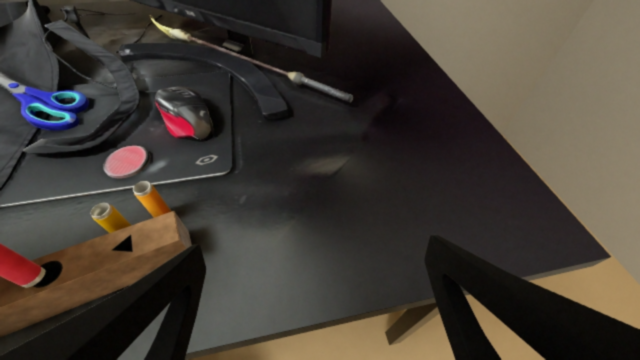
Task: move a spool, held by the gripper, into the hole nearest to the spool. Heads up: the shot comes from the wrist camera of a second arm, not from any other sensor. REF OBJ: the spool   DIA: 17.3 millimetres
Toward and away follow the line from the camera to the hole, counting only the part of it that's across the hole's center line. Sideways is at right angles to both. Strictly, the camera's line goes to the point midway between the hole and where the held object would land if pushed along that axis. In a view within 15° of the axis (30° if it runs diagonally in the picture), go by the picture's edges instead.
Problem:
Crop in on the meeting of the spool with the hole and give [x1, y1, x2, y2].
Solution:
[0, 210, 100, 310]
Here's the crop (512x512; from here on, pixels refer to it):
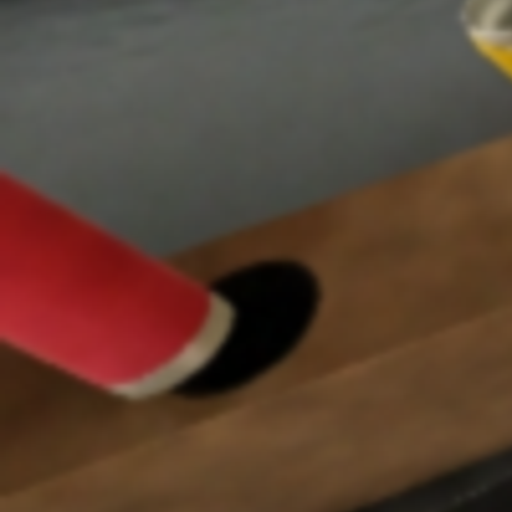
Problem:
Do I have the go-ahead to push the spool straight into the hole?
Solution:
No. Tilt the spool's upper end 2° down in the image and 12° toward the camera, pivoting on its leading end. Move the spool 6.2 mm up in the image. Then push it straight in.
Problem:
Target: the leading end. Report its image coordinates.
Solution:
(178, 348)
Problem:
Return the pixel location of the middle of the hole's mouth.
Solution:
(239, 326)
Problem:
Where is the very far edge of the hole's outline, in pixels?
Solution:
(192, 304)
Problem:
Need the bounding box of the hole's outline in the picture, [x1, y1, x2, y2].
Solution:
[163, 265, 313, 390]
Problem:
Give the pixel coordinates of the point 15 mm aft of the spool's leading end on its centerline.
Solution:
(95, 304)
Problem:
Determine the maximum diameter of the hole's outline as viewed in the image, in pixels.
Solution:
171
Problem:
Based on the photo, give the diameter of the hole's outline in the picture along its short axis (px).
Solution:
94
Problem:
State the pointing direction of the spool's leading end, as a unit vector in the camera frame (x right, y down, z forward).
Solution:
[0.16, 0.70, 0.70]
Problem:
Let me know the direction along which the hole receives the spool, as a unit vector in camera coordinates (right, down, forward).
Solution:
[-0.02, 0.63, 0.78]
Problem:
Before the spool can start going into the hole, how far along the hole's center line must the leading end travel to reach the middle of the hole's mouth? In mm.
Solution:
4.5 mm
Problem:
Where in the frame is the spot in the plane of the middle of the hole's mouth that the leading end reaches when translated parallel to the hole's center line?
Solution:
(198, 358)
